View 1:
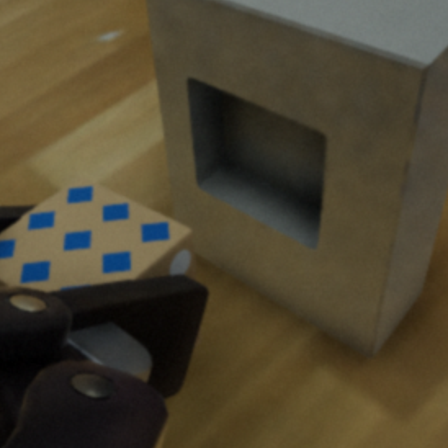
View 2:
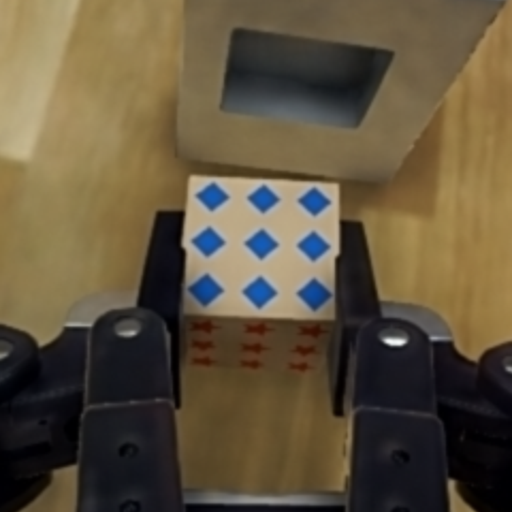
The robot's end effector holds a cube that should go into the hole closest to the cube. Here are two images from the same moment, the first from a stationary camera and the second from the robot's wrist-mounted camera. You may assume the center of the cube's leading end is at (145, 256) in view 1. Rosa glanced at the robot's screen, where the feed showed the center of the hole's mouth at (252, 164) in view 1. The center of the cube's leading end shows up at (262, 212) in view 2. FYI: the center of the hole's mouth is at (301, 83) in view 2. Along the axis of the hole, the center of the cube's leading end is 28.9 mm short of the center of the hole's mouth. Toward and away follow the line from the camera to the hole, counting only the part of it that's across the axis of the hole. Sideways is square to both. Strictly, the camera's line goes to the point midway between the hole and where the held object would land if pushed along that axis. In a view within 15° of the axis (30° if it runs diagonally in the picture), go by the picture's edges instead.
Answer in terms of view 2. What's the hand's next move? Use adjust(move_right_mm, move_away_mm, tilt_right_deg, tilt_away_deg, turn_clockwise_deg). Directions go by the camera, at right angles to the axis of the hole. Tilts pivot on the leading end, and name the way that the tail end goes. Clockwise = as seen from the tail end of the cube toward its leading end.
adjust(6.7, -6.2, 0, 6, 5)

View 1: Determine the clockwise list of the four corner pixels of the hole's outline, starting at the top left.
(186, 75), (327, 134), (318, 252), (196, 187)

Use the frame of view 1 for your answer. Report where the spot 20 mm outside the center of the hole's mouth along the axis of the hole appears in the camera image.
(192, 220)

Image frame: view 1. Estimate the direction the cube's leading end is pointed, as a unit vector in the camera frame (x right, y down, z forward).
[0.70, -0.47, 0.54]

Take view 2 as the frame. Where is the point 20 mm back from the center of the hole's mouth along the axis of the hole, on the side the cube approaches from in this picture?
(297, 164)

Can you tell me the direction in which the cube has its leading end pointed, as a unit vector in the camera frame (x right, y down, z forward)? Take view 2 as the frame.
[0.04, -0.89, 0.46]

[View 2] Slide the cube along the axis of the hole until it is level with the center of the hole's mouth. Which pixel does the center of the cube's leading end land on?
(270, 96)

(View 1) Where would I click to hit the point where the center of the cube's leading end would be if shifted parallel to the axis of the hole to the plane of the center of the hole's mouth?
(231, 176)
